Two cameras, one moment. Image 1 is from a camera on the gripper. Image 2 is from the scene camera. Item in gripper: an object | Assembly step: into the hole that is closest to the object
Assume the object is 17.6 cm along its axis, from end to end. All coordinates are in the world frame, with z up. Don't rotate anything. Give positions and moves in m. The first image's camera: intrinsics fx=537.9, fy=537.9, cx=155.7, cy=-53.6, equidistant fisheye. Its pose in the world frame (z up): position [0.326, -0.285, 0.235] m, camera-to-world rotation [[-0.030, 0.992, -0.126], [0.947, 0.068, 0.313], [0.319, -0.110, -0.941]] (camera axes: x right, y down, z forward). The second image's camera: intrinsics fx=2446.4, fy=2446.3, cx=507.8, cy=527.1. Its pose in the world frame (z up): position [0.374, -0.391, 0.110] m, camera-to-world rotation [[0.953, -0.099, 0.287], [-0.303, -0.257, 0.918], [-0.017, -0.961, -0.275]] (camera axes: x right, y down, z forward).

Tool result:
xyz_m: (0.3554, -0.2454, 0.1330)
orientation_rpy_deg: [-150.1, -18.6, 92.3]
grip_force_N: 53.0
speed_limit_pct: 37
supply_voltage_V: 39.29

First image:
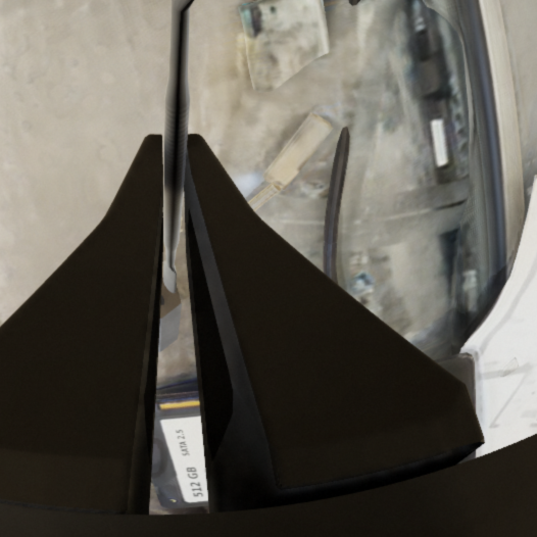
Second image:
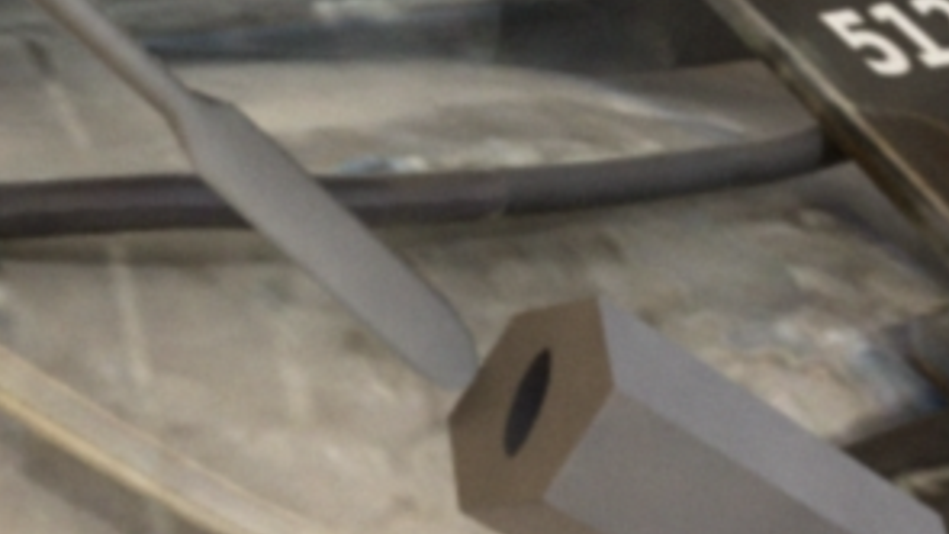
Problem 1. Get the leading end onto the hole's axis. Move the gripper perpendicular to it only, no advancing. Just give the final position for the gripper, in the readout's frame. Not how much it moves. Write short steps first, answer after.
Now at (0.3554, -0.2454, 0.1330)
Move by (0.0010, -0.0046, -0.0002)
x: 0.3554 + 0.0010 = 0.3564
y: -0.2454 - 0.0046 = -0.2500
z: 0.1330 - 0.0002 = 0.1328
Final answer: (0.3564, -0.2500, 0.1328)
